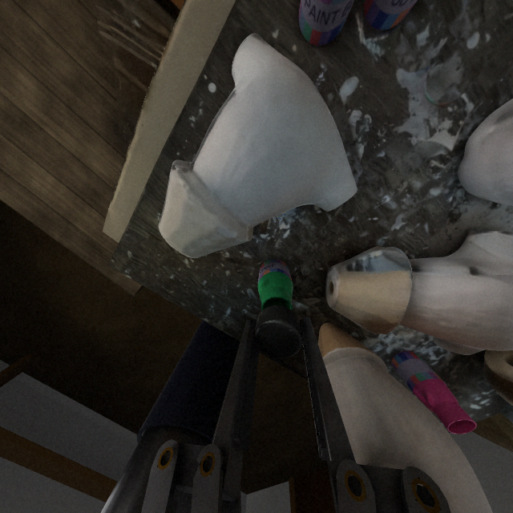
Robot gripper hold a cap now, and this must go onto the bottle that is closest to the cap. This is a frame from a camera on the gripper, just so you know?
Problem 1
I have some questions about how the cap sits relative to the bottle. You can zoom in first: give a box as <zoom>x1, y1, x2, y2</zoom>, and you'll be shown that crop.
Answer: <zoom>220, 270, 320, 370</zoom>
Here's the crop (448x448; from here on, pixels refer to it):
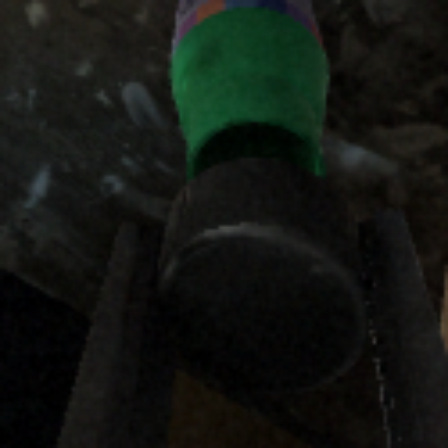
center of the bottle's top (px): (255, 176)
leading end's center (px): (263, 238)
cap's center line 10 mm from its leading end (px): (261, 281)
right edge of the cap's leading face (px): (363, 242)
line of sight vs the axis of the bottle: 38°
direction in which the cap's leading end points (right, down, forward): [0.17, -0.32, 0.93]
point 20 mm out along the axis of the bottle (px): (261, 250)
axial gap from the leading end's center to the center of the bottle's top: 14.8 mm
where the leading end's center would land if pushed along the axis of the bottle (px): (259, 185)
